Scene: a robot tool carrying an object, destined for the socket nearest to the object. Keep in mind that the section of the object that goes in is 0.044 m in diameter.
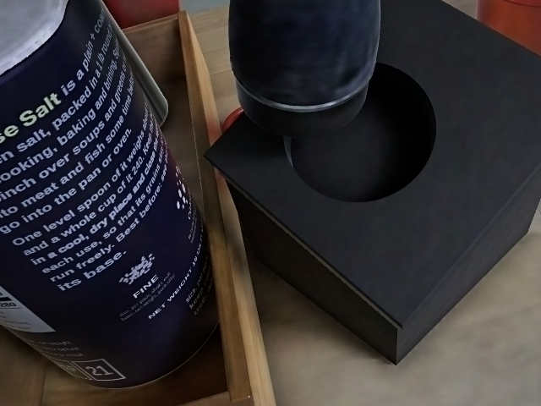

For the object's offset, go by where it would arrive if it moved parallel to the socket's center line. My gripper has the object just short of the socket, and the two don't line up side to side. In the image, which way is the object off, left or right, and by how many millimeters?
Left, 15.3 mm
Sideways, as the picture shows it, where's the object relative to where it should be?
Too far left
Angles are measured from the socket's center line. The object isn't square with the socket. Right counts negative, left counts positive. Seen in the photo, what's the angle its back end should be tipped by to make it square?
12°
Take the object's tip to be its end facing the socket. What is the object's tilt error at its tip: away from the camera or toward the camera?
The tip is off by 15° toward the camera.
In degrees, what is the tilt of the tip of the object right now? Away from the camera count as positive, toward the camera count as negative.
-15°
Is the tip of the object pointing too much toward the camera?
Yes
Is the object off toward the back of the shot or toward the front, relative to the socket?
Toward the back
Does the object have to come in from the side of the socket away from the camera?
Yes
